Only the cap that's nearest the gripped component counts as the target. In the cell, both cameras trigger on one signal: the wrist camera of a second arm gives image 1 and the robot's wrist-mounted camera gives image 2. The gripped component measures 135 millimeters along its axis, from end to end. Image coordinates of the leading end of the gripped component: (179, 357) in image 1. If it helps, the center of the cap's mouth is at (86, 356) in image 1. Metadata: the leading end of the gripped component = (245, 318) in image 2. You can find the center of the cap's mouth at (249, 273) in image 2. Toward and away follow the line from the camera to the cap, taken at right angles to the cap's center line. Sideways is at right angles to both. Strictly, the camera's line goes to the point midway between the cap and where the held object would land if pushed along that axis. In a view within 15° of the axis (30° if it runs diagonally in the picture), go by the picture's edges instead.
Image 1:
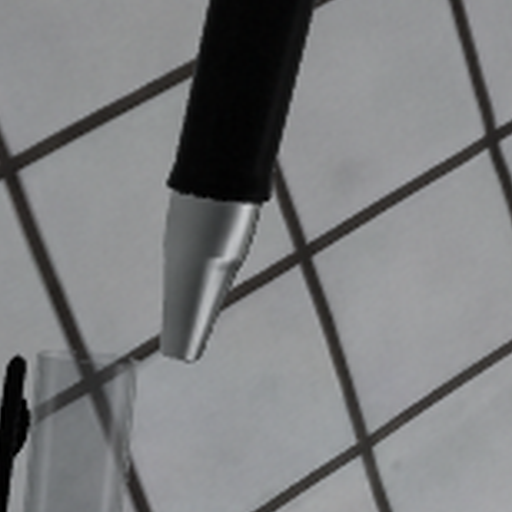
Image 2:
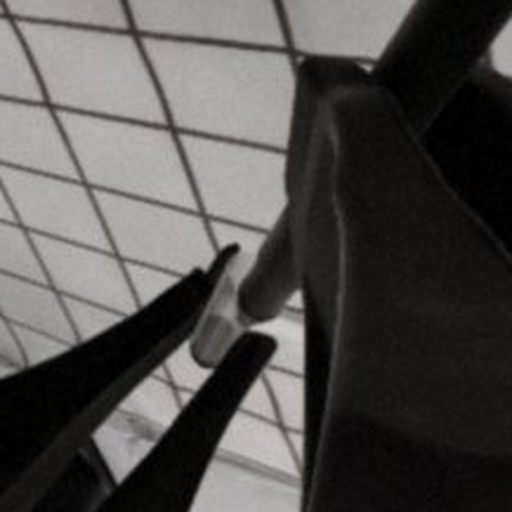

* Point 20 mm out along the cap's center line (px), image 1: (105, 155)
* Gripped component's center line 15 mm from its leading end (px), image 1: (216, 197)
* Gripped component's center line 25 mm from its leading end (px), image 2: (270, 283)
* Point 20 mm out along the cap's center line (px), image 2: (273, 229)
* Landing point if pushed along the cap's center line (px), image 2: (244, 321)
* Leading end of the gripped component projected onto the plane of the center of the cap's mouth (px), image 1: (177, 372)
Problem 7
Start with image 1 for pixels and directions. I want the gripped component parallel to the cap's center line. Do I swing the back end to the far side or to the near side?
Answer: Far side
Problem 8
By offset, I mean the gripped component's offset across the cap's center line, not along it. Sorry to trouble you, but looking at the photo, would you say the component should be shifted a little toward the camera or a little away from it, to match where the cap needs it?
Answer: away
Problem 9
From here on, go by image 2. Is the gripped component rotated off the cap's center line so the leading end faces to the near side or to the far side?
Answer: Far side
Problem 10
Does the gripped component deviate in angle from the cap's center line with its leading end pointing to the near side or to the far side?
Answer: Far side
